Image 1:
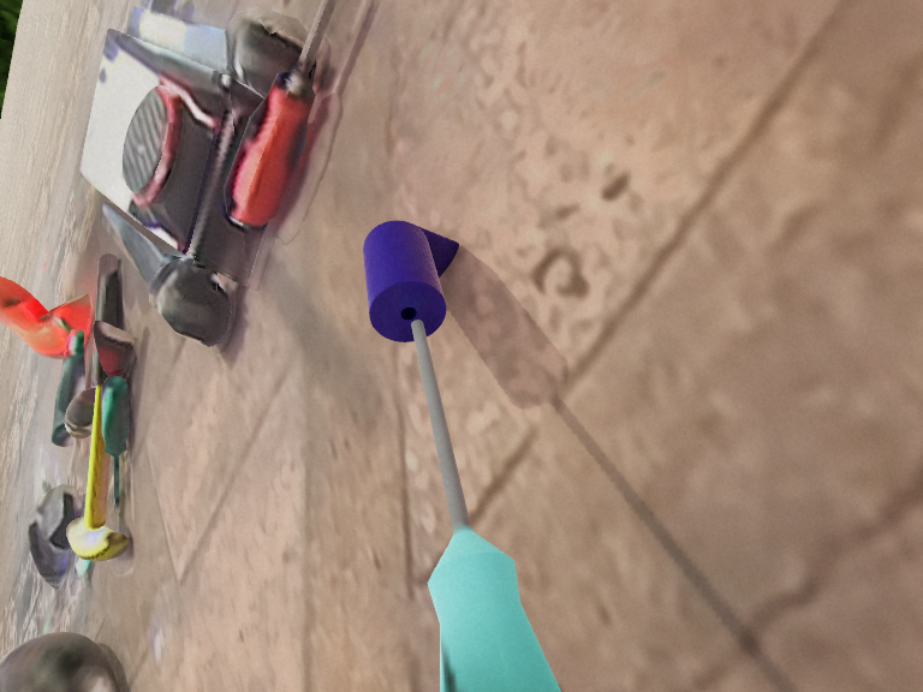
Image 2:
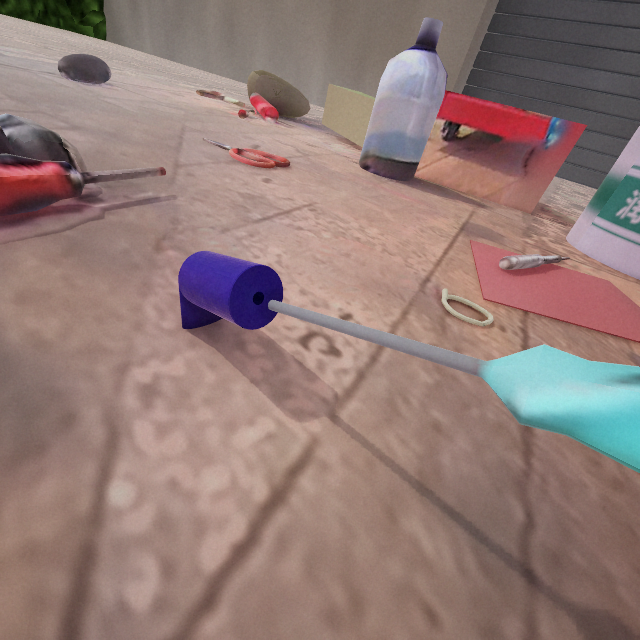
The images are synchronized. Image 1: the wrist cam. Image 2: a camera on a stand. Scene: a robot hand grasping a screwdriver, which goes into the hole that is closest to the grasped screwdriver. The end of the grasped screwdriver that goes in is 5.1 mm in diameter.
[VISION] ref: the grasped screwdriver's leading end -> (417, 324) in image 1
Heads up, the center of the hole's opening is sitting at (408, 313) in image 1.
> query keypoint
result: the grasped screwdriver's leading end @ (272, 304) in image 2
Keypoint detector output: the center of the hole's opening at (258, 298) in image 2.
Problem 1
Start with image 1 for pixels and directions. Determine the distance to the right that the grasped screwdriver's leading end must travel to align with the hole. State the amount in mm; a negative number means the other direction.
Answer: -2.7

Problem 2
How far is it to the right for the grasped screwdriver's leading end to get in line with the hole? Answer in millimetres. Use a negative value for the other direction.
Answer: -2.7

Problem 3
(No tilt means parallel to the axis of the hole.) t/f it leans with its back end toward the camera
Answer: true

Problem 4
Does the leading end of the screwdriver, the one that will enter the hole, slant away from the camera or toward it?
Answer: away
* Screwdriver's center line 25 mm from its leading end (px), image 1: (425, 363)
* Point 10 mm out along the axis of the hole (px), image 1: (411, 328)
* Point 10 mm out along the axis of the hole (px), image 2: (271, 303)
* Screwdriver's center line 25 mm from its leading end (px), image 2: (310, 316)
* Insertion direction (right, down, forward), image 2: [-0.74, -0.27, 0.62]
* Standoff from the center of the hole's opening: 8.1 mm
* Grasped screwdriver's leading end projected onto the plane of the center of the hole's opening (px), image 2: (261, 301)
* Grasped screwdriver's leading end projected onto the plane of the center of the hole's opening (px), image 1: (414, 312)

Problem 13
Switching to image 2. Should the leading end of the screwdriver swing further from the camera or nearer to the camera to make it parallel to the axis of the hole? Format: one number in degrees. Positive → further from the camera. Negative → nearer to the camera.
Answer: 1

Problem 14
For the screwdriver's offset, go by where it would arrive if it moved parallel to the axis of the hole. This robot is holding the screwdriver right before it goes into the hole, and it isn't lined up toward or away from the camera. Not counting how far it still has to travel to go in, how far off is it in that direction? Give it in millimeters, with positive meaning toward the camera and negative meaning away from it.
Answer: -2.6 mm

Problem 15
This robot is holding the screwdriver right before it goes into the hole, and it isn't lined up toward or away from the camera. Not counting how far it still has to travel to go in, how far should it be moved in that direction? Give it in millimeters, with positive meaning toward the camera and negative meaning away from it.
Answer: +2.6 mm
